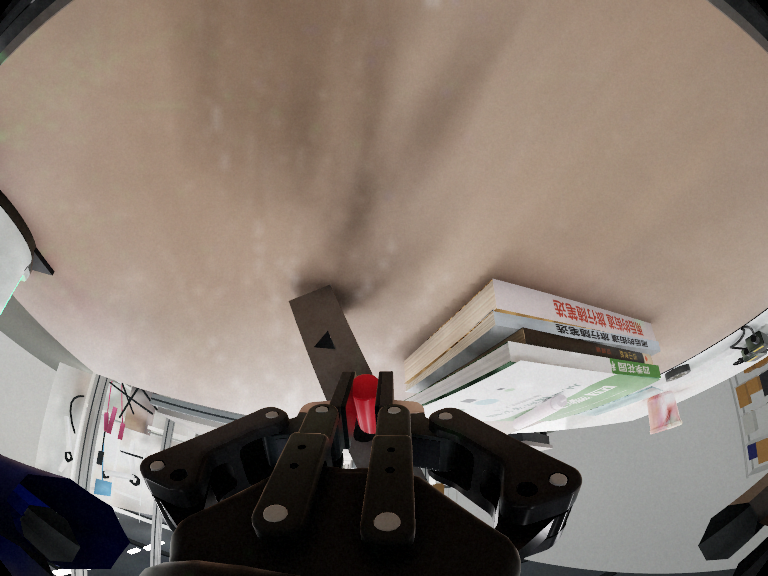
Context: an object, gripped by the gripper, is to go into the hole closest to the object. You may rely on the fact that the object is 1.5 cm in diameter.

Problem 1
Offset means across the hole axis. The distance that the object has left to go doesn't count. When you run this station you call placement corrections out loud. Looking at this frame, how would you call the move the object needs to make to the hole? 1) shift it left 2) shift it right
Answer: 1

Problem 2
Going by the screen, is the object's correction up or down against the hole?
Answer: The correction is down on the screen.

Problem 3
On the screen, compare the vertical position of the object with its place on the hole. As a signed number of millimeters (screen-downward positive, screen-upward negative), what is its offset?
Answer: -2.2 mm

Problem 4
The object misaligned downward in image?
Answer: No

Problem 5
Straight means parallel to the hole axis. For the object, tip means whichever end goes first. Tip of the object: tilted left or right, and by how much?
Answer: Right by 2°

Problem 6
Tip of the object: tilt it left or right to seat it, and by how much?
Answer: Left by 2°

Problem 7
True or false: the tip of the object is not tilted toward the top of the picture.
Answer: True
